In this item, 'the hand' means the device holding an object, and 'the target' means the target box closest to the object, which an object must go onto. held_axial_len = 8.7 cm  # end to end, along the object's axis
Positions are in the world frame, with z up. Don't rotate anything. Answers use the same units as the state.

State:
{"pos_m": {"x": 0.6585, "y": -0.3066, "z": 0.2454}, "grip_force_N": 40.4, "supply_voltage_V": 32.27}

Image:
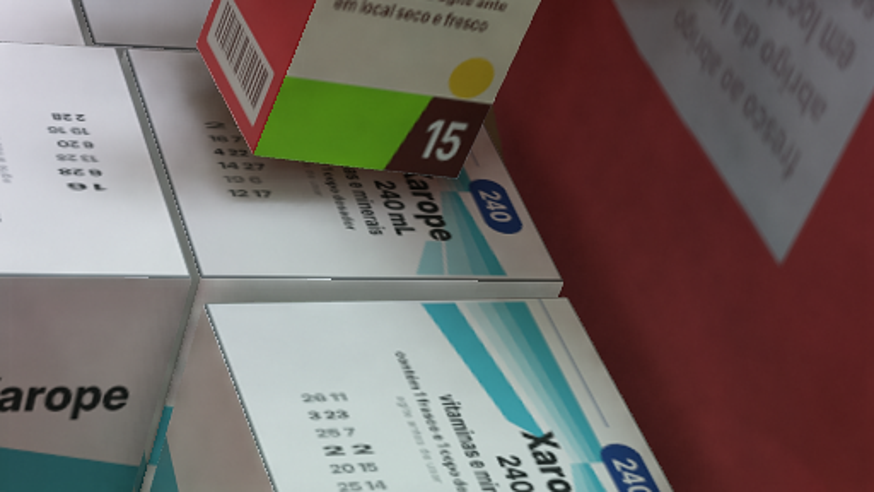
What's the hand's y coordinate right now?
-0.3066 m
